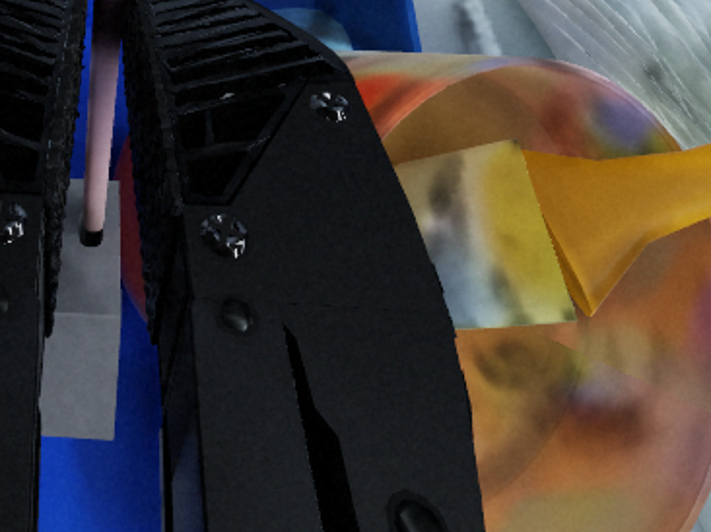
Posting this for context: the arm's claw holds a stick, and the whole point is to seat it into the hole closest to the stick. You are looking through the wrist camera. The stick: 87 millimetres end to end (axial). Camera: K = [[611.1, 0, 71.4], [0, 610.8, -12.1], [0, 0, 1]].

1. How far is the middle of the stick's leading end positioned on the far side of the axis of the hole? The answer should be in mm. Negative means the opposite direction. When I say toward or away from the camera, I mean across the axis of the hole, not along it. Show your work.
Leading end at [93, 214], hole at [90, 227]
Gap along the axis ≈ 3.1 mm
Pushed straight in, it lands at [92, 222]
Its miss has a component of 4.8 px to the far side
Scale that way ≈ 2.99 px/mm
Offset = 4.8 / 2.99 = 1.6 mm
Answer: 1.6

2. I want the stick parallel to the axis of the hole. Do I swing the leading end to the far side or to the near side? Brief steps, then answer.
Leading end at [93, 214]
50 mm back along its center line: [102, 87]
If it were straight, that would be at [97, 56]
The difference has a component of 26.4 px to the near side
At about 2.59 px/mm, that's 26.4 / 2.59 = 10.2 mm
Its rear end leans asin(10.2 / 50) = 12° that way, so its leading end points to the far side
Answer: Near side

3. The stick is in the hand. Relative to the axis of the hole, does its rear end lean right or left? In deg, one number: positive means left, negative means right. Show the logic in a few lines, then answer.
Leading end at [93, 214]
50 mm back along its center line: [102, 87]
If it were straight, that would be at [97, 56]
The difference has a component of 5.6 px right
At about 4.51 px/mm, that's 5.6 / 4.51 = 1.2 mm
Its rear end leans asin(1.2 / 50) = 1° that way, so its leading end points left
Answer: -1
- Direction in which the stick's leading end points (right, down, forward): [-0.02, 0.78, 0.63]
